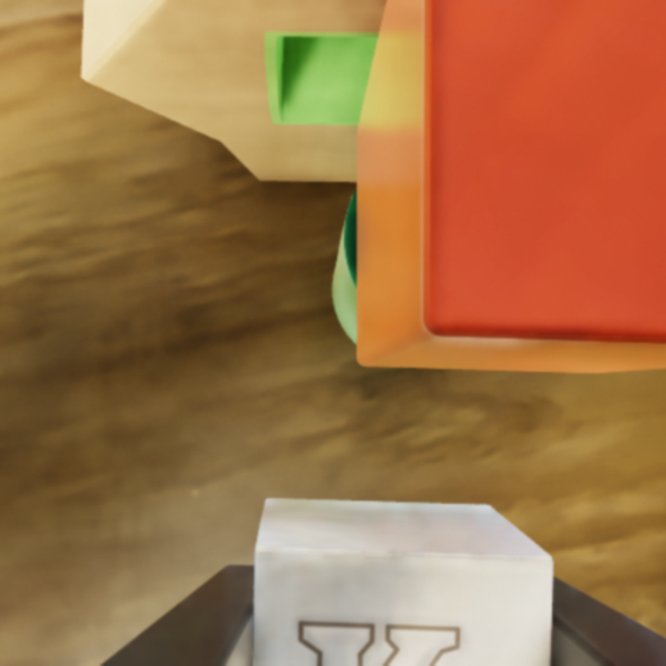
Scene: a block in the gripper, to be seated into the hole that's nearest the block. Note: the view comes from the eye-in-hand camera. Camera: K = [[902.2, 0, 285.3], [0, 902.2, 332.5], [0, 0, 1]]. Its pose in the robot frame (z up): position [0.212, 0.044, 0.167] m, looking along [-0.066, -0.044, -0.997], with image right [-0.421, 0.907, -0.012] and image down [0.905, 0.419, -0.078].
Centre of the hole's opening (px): (396, 85)
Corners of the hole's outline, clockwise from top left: (272, 35), (550, 38), (492, 124), (279, 121)
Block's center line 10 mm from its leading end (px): (386, 608)
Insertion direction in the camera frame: [0.02, -1.00, 0.08]
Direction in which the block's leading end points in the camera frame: [0.03, -1.00, 0.02]
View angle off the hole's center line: 70°
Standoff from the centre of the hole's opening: 55.1 mm
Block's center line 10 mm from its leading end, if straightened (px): (387, 609)
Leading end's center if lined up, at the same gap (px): (392, 513)
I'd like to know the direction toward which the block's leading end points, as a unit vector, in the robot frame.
[-0.92, -0.39, 0.06]
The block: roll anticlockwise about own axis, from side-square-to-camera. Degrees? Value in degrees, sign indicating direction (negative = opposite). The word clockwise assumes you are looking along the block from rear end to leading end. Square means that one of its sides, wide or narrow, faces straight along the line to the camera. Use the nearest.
-6
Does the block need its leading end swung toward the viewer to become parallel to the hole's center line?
No
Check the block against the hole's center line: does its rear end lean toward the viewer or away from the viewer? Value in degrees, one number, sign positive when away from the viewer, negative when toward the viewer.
3
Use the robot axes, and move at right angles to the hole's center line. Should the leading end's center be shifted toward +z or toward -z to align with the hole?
-z
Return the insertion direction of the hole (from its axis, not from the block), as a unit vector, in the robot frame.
[-0.92, -0.40, 0.00]
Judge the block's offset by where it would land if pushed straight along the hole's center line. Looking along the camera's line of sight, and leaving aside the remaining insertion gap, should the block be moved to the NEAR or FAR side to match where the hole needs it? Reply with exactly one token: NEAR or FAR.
FAR
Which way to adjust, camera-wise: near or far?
Far.
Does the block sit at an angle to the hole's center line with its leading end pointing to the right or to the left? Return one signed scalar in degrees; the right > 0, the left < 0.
1
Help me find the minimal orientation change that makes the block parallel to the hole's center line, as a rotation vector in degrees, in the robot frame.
[1, -3, 1]
